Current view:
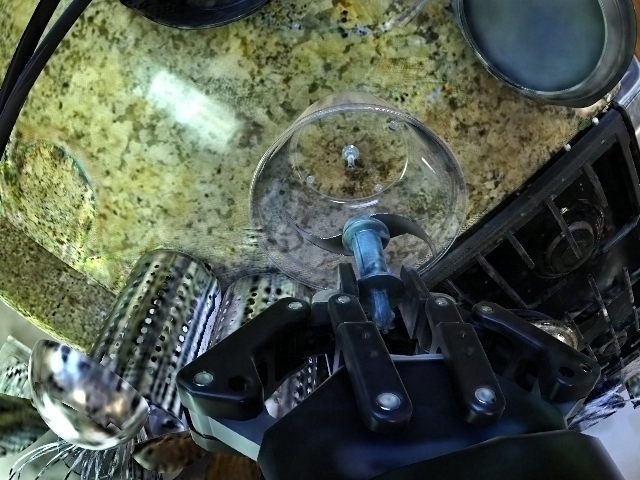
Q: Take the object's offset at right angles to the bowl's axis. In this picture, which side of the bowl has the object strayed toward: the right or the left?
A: It has strayed toward the right.

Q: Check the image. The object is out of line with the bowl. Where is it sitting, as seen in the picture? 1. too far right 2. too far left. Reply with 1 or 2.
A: 1

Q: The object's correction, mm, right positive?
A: -2 mm

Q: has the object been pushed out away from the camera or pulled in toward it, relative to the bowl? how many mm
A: pushed out away from the camera, 9 mm

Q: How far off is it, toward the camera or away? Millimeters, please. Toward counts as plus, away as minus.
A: -9 mm

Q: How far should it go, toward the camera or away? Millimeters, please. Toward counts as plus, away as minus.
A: +9 mm
